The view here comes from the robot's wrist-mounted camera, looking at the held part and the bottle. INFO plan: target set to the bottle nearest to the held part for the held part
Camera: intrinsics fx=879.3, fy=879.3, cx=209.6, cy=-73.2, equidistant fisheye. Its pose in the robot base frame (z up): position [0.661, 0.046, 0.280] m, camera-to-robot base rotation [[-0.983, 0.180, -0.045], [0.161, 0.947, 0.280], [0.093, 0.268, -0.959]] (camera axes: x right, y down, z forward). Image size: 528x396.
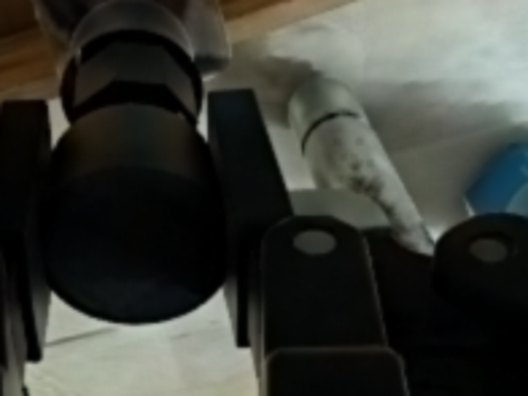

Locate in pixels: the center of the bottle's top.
(132, 137)
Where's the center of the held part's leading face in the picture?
(132, 177)
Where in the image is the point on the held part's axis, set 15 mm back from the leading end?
(134, 233)
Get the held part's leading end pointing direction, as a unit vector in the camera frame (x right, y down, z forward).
[-0.09, -0.27, 0.96]
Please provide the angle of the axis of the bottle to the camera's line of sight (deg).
29
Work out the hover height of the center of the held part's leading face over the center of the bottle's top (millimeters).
10
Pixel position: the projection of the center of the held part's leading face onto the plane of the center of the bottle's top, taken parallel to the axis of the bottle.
(131, 145)
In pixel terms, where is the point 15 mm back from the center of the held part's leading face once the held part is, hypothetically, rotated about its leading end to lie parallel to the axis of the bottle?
(134, 233)
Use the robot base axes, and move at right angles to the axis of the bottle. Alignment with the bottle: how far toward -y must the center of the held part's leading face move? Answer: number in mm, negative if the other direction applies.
1
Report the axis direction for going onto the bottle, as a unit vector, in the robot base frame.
[0.00, 0.00, -1.00]
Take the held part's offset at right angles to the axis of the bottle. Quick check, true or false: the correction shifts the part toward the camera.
True
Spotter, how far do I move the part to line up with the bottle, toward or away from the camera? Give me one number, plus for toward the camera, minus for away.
+2 mm
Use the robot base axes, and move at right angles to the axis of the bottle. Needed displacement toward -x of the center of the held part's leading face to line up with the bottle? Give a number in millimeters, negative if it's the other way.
1
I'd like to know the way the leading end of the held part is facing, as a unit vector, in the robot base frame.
[0.00, -0.01, -1.00]
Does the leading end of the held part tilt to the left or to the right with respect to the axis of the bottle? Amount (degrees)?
0 degrees
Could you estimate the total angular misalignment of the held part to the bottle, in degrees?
0
